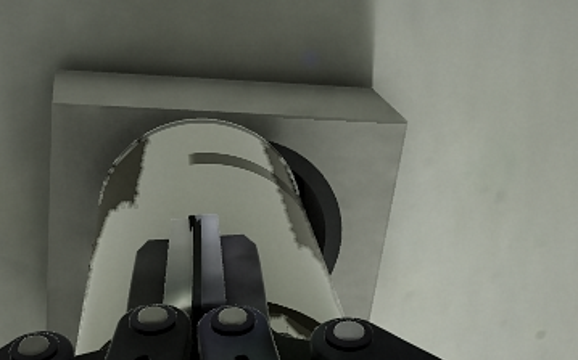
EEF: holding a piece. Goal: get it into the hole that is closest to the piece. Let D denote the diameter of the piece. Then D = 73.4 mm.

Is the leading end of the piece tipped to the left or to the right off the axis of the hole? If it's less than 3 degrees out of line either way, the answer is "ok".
Right

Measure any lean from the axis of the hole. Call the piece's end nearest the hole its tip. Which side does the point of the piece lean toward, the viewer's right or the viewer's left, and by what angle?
The viewer's right, 4.6°

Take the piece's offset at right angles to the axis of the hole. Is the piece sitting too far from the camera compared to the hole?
No

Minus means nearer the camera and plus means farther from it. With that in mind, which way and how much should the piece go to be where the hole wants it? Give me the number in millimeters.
+25.7 mm

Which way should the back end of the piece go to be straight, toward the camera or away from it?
Away from the camera, by 1.8°.

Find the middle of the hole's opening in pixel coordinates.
[233, 243]

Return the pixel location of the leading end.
[199, 214]

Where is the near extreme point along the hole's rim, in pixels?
[205, 159]

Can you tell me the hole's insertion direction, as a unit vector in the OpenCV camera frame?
[-0.16, -0.40, 0.90]

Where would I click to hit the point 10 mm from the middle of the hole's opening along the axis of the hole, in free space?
[237, 254]

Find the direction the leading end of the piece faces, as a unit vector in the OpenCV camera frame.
[-0.07, -0.39, 0.92]

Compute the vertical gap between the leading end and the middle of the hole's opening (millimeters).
19.1

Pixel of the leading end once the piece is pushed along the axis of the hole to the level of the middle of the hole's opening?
[193, 194]

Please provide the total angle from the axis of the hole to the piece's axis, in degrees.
5.0
